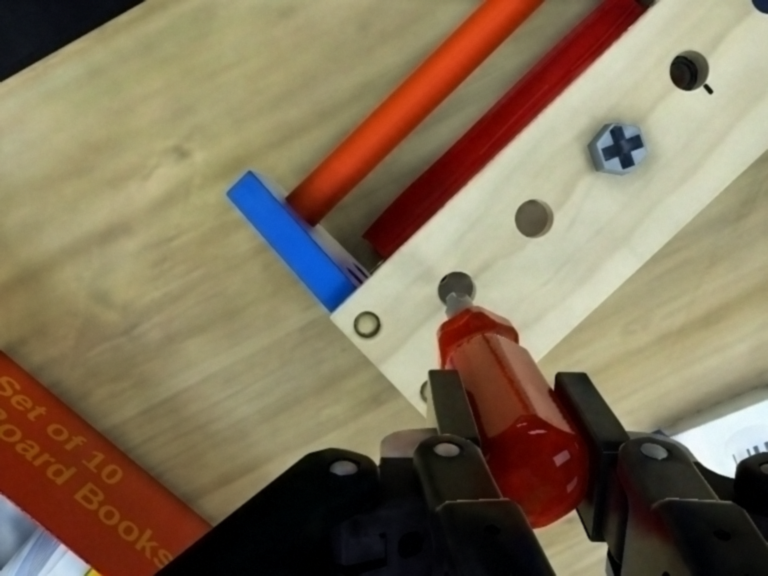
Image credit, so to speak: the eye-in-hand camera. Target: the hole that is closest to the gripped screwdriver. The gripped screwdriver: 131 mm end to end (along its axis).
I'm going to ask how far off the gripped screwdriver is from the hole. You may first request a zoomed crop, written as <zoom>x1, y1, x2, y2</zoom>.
<zoom>410, 250, 510, 350</zoom>
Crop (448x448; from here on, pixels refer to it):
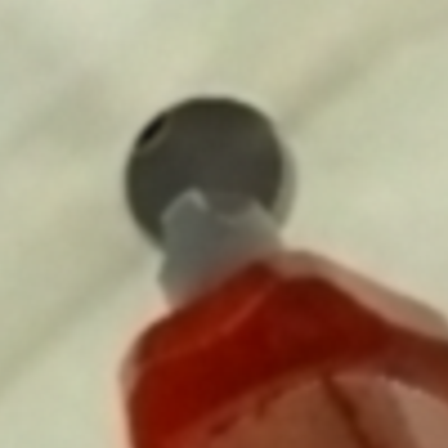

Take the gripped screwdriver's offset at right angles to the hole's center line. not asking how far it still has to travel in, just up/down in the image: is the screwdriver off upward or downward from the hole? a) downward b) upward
a

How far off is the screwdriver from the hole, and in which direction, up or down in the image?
1.3 mm down

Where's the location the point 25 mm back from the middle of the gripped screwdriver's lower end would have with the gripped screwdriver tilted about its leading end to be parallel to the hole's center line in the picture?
(232, 252)

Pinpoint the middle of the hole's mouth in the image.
(211, 181)

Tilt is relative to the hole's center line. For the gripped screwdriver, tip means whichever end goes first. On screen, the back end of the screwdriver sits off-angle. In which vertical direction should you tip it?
Up

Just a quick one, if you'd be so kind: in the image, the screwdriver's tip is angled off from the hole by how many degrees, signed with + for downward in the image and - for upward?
-8.9°

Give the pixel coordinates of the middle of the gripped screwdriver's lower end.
(199, 212)

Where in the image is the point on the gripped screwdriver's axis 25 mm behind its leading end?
(238, 302)

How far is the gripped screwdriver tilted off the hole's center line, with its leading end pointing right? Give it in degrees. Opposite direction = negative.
-1.2

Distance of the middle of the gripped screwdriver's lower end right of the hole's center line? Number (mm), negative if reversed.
-2.2

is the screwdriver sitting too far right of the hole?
no

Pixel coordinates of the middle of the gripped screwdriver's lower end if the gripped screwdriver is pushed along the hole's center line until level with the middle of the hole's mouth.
(186, 196)

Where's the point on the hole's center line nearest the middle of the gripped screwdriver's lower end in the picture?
(225, 196)
